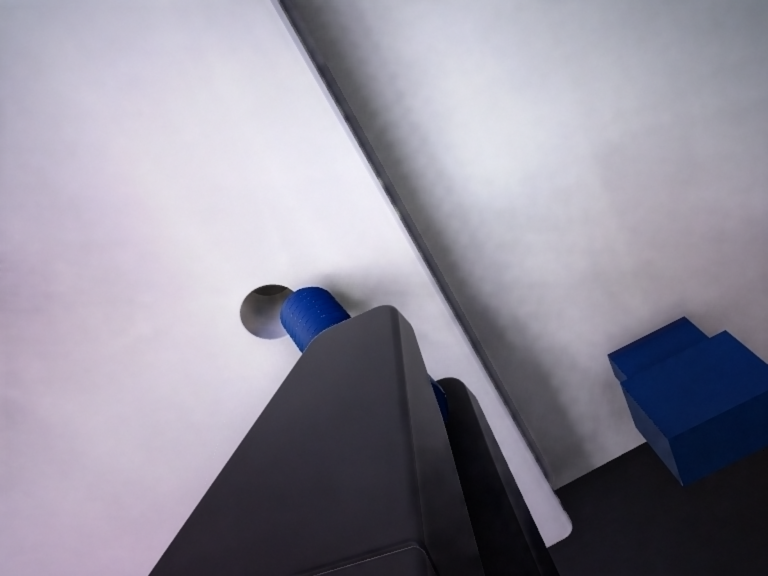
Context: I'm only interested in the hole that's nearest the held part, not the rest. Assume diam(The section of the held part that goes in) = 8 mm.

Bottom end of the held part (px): (306, 310)
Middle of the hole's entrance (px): (272, 312)
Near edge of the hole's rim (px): (267, 285)
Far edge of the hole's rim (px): (276, 339)
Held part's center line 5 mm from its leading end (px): (320, 326)
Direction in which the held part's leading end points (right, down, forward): [-0.45, -0.43, 0.79]
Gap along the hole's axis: 4 mm
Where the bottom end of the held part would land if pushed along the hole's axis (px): (304, 297)
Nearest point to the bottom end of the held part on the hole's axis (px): (273, 325)
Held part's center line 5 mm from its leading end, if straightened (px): (310, 327)

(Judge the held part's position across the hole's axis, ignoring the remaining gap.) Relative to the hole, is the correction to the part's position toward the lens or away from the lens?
Away from the lens

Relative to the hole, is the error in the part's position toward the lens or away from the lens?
Toward the lens

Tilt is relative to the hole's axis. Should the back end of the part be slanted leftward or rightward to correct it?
It should be slanted leftward.

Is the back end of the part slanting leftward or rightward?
It slants rightward.
